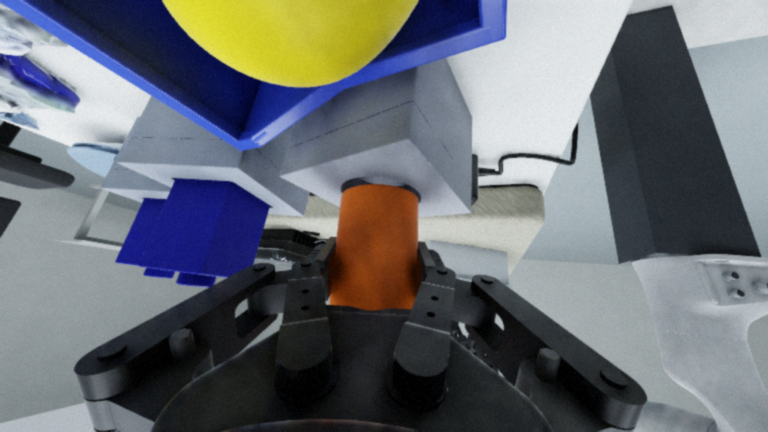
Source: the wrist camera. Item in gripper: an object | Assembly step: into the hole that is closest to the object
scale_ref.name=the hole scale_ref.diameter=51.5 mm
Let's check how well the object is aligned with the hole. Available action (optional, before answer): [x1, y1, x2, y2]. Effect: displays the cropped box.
[250, 110, 460, 320]
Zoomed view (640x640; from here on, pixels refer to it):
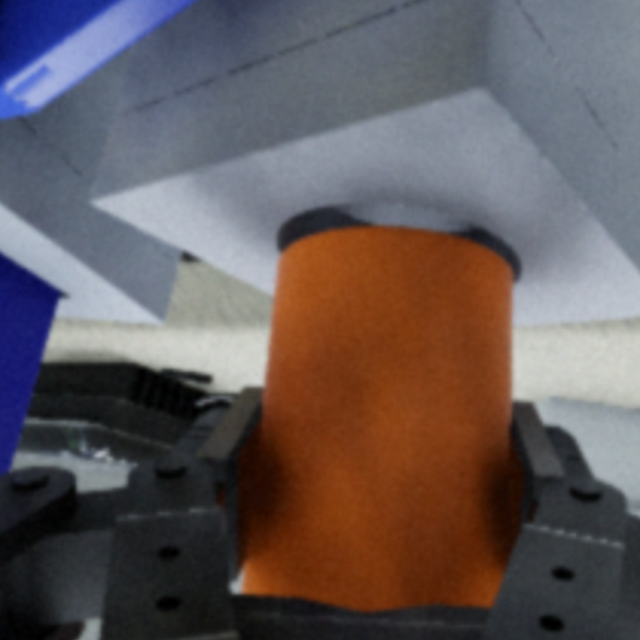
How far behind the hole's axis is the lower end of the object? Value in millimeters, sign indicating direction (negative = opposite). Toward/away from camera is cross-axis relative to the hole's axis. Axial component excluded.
-4.9
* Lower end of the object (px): [395, 273]
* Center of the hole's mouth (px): [398, 262]
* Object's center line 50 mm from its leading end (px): [380, 523]
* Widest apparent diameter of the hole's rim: 246 px
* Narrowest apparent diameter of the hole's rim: 95 px
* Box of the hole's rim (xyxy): [276, 204, 521, 305]
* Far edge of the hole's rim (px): [392, 302]
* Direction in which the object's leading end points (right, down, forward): [0.05, -0.95, 0.30]
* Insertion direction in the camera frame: [0.12, -0.94, 0.31]
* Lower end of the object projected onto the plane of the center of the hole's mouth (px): [398, 253]
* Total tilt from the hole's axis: 4°
